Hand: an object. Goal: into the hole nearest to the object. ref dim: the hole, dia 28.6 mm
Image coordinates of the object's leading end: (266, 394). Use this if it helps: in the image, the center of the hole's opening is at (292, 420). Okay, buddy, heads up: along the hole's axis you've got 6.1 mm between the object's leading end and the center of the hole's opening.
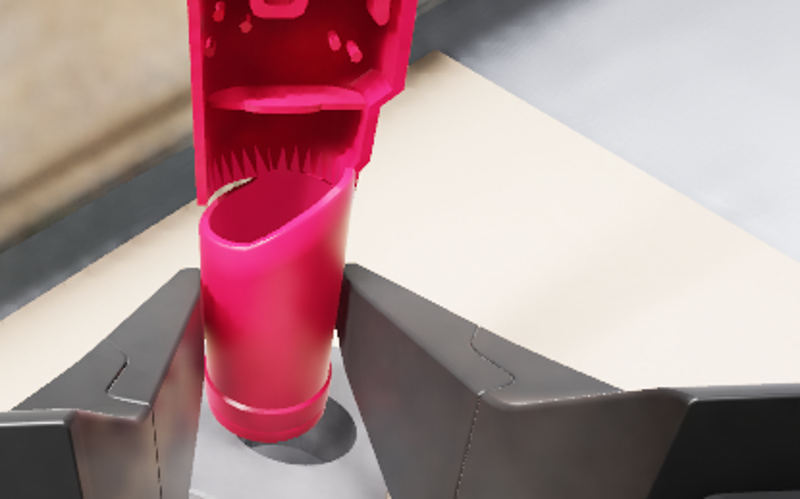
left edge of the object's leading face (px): (208, 387)
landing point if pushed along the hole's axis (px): (263, 417)
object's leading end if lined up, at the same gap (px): (295, 397)
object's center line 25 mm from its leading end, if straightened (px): (279, 292)
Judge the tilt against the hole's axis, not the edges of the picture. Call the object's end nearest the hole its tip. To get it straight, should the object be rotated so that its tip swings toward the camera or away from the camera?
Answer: Toward the camera
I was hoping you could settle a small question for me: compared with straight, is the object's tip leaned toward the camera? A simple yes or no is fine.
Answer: No
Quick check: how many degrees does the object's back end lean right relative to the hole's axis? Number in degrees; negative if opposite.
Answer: -3
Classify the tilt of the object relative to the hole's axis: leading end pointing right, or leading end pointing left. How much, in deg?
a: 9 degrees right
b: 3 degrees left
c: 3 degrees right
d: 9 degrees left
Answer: c
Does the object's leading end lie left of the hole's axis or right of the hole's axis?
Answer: left
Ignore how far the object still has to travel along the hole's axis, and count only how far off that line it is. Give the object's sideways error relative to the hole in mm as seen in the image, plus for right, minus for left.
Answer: -7 mm
